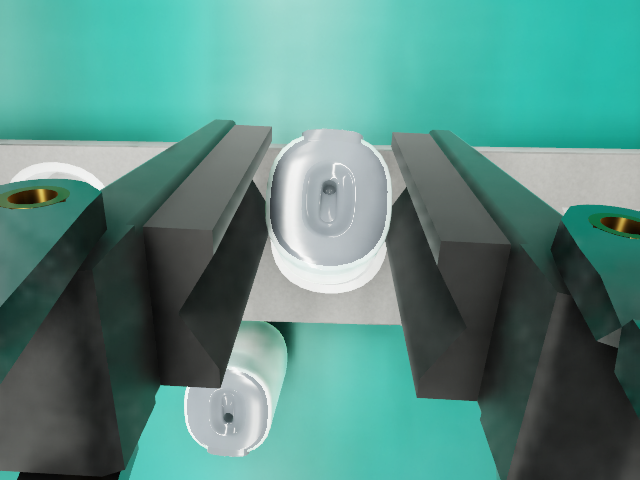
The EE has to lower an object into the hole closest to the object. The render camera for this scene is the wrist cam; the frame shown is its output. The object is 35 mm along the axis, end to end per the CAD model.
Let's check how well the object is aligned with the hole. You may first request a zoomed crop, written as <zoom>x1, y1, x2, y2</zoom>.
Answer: <zoom>200, 130, 430, 360</zoom>
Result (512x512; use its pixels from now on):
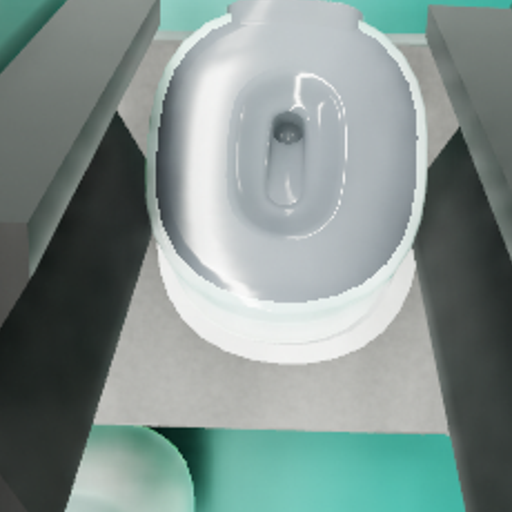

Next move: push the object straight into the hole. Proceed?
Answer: Not yet. Swing the object's back end 2° left and 22° down in the image, pivoting on its leading end. Shift the object 2.1 mm down in the image. Then push it straight in.

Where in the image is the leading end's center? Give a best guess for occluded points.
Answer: (282, 220)

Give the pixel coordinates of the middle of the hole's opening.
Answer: (288, 227)

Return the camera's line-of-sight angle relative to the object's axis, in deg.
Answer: 10°

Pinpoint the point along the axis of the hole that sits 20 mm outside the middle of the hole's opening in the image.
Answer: (282, 265)

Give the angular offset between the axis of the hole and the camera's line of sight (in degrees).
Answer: 12°

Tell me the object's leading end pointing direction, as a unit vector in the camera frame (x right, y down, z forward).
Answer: [0.00, 0.15, 0.99]

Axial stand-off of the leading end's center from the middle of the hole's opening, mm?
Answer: Hard to tell when looking along the axis: probably 0 to 15 mm. A side view would help.

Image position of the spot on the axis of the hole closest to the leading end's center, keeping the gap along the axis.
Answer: (286, 237)

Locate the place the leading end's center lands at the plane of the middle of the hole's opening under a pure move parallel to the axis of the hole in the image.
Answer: (284, 210)
